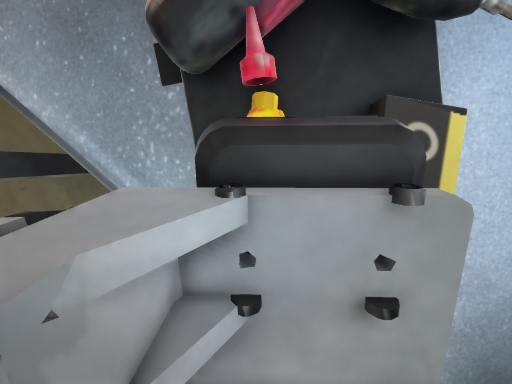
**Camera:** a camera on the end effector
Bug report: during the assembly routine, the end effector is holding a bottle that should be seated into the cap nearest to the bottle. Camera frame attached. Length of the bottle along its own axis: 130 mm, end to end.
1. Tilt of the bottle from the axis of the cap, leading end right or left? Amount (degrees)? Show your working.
Leading end at [265, 96]
10 mm back along its center line: [264, 113]
If it were straight, that would be at [267, 113]
The difference has a component of 2.8 px left
At about 1.67 px/mm, that's 2.8 / 1.67 = 1.7 mm
Its rear end leans asin(1.7 / 10) = 10° that way, so its leading end points right
Answer: right, 10°

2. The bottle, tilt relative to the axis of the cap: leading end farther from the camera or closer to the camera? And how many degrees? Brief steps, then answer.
If it were straight, the bottle would be seen about 81° from end-on
It's seen about 70° from end-on
Its rear end leans 81 - 70 = 11° closer to the camera, so its leading end points farther from the camera
Answer: farther, 11°
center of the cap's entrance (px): [259, 81]
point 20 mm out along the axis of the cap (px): [263, 116]
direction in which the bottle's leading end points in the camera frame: [0.05, -1.00, -0.01]
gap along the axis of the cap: 8.2 mm
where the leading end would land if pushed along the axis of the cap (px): [263, 81]
